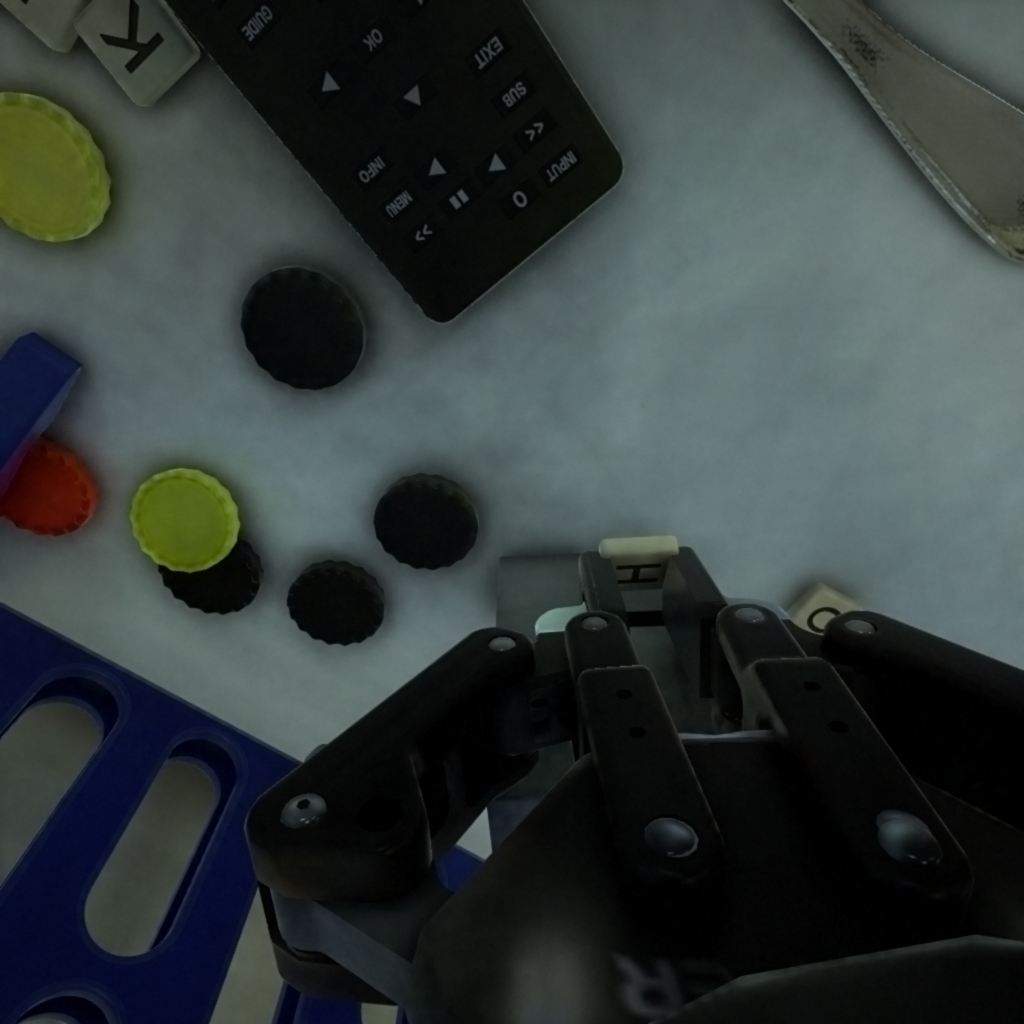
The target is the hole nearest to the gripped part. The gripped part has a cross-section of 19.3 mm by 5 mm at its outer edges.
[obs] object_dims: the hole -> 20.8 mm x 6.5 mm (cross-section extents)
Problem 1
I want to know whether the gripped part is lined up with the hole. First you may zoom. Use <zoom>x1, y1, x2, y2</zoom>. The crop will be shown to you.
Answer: <zoom>540, 480, 720, 660</zoom>
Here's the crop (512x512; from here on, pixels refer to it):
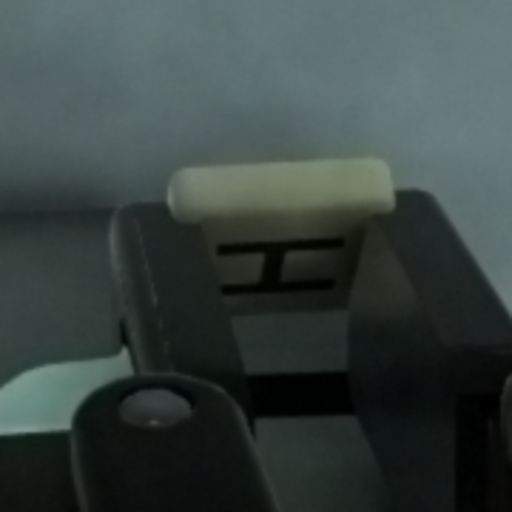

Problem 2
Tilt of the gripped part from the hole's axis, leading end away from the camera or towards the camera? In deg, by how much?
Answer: 24° away

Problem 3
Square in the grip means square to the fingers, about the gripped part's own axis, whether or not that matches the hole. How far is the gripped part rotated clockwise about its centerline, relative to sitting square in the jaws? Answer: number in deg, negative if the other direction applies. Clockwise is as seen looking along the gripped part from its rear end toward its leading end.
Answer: -1

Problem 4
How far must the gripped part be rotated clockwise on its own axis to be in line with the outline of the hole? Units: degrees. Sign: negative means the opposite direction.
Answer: +2

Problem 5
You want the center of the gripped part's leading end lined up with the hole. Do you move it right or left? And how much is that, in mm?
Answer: 0.3 mm right

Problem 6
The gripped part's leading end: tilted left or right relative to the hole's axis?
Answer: Left

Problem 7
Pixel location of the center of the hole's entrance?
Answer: (261, 396)

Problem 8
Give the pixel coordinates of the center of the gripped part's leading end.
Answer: (261, 297)

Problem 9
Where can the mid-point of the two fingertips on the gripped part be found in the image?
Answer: (270, 295)

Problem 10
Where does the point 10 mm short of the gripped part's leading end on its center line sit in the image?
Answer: (273, 240)

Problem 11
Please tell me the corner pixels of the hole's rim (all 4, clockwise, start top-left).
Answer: (152, 379), (361, 371), (374, 412), (158, 421)

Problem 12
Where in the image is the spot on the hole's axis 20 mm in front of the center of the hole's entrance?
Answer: (267, 225)

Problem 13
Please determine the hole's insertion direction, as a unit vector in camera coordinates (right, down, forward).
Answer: [0.06, 0.87, 0.49]

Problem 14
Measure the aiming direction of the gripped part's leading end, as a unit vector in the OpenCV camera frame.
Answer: [0.04, 0.60, 0.80]

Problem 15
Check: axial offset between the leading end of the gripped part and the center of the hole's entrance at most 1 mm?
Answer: No

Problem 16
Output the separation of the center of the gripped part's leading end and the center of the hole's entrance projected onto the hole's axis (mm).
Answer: 12.0

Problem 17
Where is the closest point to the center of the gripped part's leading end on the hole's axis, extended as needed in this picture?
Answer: (265, 296)

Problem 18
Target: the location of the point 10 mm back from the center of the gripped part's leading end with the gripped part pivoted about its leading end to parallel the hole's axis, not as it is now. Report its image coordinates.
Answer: (265, 208)

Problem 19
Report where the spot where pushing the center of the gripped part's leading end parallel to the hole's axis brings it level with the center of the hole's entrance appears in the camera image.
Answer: (258, 397)

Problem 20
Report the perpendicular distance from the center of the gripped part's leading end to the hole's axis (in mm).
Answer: 0.4
